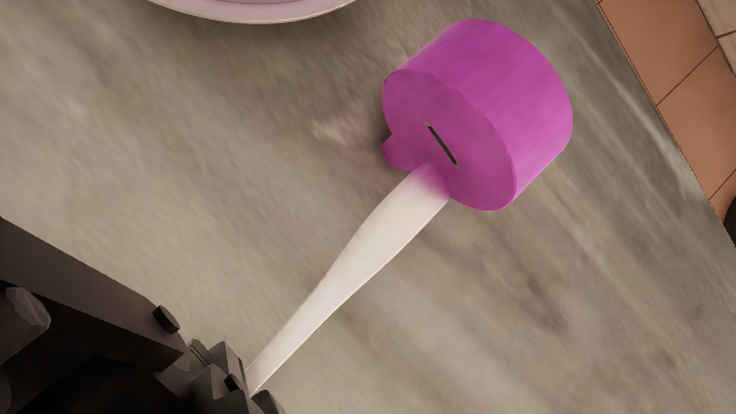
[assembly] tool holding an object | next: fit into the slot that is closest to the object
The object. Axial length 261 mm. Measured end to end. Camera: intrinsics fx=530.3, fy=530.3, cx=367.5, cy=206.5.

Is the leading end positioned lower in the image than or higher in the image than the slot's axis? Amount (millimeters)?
7.1 mm lower

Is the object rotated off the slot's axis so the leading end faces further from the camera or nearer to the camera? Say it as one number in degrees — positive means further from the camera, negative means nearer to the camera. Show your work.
If it were straight, the object would be seen about 64° from end-on
It's seen about 51° from end-on
Its rear end leans 64 - 51 = 13° nearer to the camera, so its leading end points further from the camera
Final answer: 13

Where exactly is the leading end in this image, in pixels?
(443, 172)

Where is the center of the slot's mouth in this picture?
(443, 145)

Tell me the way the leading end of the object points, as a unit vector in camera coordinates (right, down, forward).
[0.60, -0.61, 0.52]

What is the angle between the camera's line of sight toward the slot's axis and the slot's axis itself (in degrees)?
62

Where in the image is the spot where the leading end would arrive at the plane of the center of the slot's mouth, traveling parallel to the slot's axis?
(456, 159)
